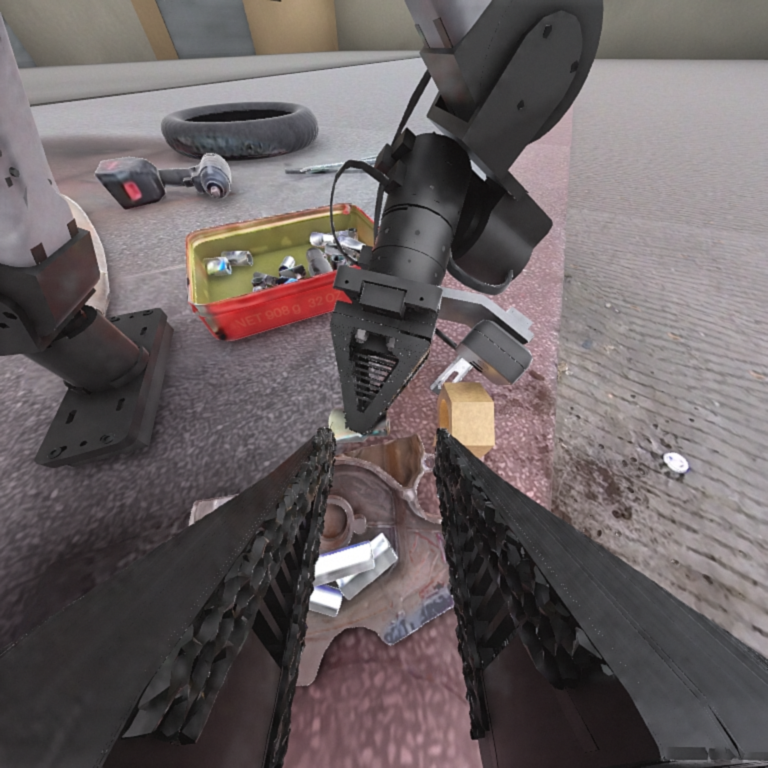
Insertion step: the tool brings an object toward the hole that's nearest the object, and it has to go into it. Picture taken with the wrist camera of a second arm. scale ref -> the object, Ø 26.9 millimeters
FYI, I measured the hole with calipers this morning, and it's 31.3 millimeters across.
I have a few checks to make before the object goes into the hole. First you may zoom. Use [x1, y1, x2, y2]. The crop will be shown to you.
[290, 350, 460, 520]
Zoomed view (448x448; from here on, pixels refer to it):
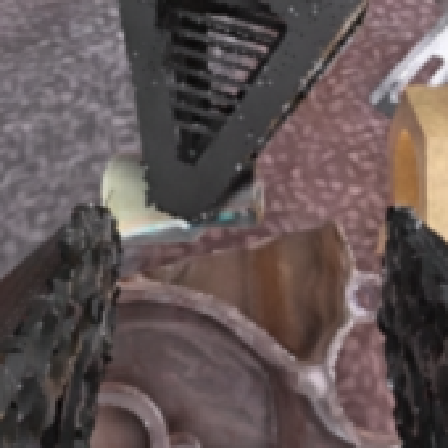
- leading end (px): (258, 192)
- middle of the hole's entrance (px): (405, 184)
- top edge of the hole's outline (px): (403, 130)
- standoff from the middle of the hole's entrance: 42.5 mm
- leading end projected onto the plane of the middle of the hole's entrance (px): (405, 192)
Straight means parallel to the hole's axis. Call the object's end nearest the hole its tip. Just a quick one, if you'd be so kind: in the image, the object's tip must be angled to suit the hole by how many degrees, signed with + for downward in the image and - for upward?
+1.9°
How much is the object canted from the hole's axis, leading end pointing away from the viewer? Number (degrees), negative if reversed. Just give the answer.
-9.1
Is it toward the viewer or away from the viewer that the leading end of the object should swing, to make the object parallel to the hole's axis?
away
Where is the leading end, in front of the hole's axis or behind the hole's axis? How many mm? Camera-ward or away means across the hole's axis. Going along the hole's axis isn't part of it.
Unclear from this view: somewhere between 10.0 mm in front and 5.0 mm behind. A closer look or another angle would help.
